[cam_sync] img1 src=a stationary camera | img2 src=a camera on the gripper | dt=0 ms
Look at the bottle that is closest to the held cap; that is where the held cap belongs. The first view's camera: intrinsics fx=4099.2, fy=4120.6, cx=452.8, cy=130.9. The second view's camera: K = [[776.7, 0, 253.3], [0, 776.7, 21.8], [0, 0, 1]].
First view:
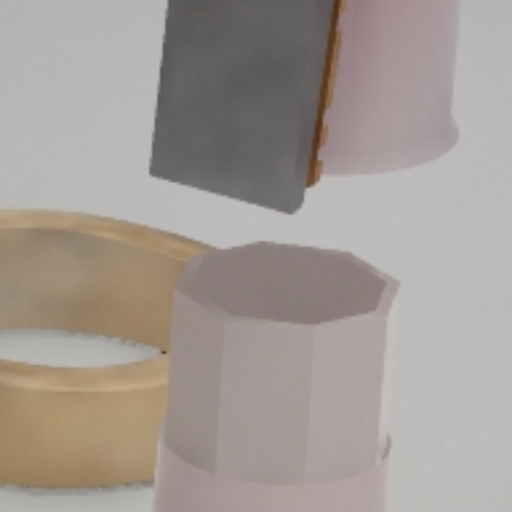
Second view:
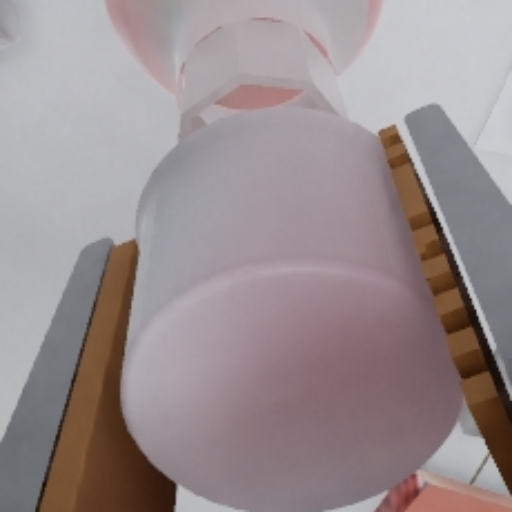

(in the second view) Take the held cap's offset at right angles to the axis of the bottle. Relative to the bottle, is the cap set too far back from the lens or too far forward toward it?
Too far forward toward the lens, 2 mm.
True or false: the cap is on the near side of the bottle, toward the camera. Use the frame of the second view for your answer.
True
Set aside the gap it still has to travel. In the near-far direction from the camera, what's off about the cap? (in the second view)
It's too near the camera.
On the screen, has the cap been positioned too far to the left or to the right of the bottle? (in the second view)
It has been positioned too far to the right.
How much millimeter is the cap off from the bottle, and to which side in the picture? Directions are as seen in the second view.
1 mm to the right
